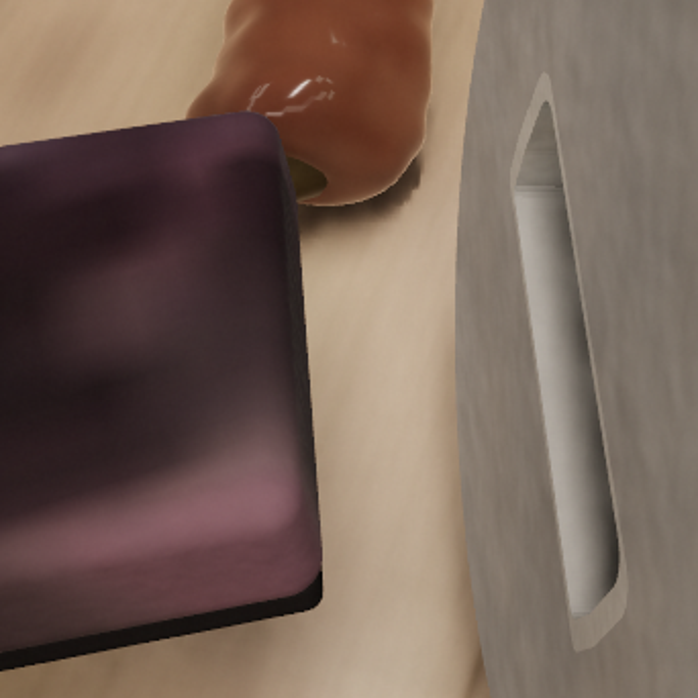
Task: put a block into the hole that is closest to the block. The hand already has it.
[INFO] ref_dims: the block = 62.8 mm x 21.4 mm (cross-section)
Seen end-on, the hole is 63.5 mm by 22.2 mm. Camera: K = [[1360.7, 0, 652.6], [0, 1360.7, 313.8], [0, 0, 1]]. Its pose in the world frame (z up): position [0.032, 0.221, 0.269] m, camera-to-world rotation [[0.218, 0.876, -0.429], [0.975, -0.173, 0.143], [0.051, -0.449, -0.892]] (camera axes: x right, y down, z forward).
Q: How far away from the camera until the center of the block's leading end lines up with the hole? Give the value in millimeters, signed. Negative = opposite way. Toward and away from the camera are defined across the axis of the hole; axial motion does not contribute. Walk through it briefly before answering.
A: Leading end at (302, 336), hole at (560, 352)
Gap along the axis ≈ 30.7 mm
Pushed straight in, it lands at (560, 333)
Its miss has a component of 0.3 px nearer to the camera
Scale that way ≈ 2.17 px/mm
Offset = 0.3 / 2.17 = 0.1 mm
Final answer: +0.1
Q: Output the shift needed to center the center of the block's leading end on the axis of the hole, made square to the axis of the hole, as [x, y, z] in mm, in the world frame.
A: [2.0, -0.4, -1.1]
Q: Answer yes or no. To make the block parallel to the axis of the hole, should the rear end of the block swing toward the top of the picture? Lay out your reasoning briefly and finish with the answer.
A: Leading end at (302, 336)
30 mm back along its center line: (32, 382)
If it were straight, that would be at (16, 340)
The difference has a component of 42.8 px toward the bottom of the picture
At about 9.09 px/mm, that's 42.8 / 9.09 = 4.7 mm
Its rear end leans asin(4.7 / 30) = 9° that way, so its leading end points toward the top of the picture
Final answer: yes
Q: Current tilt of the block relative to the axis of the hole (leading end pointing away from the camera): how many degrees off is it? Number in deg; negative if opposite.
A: -11
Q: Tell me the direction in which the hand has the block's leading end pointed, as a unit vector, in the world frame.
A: [0.01, 1.00, 0.00]
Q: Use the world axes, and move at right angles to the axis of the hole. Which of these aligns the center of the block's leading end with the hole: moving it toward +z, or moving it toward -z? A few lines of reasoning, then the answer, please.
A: Move toward the bottom of the picture ≈ 2.3 mm, along [0.89, -0.16, -0.43]
Move further from the camera ≈ 0.1 mm, along [-0.46, -0.19, -0.87]
z: 2.3 × -0.43 + 0.1 × -0.87 = -1.1 mm
Final answer: -z
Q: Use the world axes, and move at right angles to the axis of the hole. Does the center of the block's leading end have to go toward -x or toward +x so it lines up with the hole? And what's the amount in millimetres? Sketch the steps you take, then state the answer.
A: Move toward the bottom of the picture ≈ 2.3 mm, along [0.89, -0.16, -0.43]
Move further from the camera ≈ 0.1 mm, along [-0.46, -0.19, -0.87]
x: 2.3 × 0.89 + 0.1 × -0.46 = 2.0 mm
Final answer: +x, 2.0 mm
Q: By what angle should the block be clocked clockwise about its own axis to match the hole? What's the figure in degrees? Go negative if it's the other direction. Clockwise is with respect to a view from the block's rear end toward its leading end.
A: +15
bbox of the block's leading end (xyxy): [274, 103, 336, 610]
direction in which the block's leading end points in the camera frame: [0.98, -0.17, 0.14]
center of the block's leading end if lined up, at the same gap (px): (303, 356)
